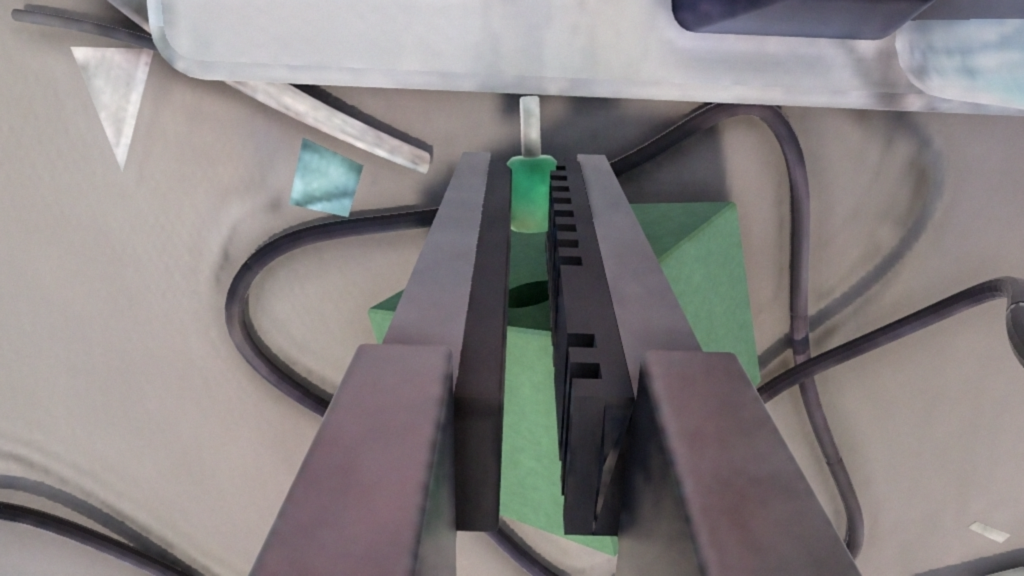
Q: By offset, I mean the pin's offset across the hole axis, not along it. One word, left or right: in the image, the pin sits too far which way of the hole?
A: right
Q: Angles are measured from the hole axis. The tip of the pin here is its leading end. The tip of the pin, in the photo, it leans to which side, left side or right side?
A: left
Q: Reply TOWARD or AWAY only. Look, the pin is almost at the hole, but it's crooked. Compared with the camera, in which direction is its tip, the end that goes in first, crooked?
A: TOWARD
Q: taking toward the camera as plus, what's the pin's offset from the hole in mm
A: -2.9 mm
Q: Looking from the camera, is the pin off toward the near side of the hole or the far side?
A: Far side
